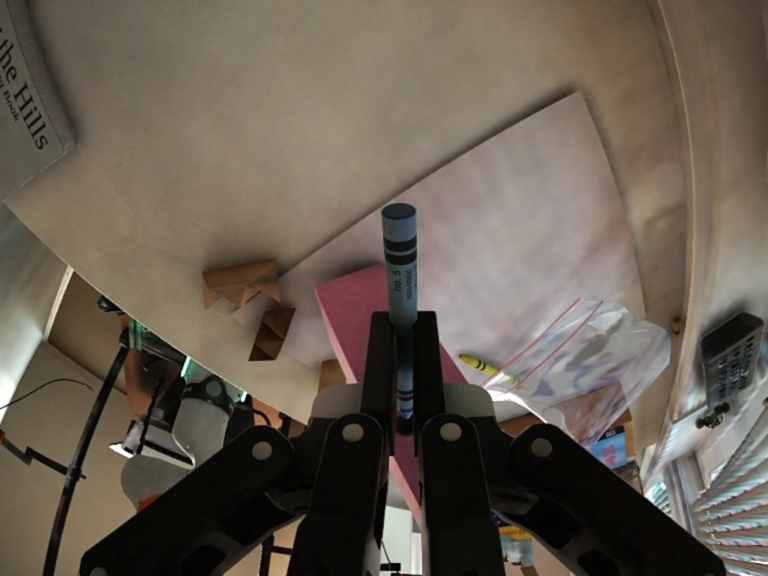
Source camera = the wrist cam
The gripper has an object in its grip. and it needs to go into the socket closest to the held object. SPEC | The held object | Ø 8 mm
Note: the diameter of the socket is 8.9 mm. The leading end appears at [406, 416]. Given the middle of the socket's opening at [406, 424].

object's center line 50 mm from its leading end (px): [403, 334]
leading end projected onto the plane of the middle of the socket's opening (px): [406, 425]
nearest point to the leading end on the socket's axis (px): [406, 416]
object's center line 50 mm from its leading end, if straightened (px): [404, 347]

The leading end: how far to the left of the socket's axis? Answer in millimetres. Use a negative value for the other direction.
0

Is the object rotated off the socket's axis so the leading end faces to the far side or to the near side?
near side

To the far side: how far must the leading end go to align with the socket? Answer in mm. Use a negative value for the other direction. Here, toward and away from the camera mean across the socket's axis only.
0
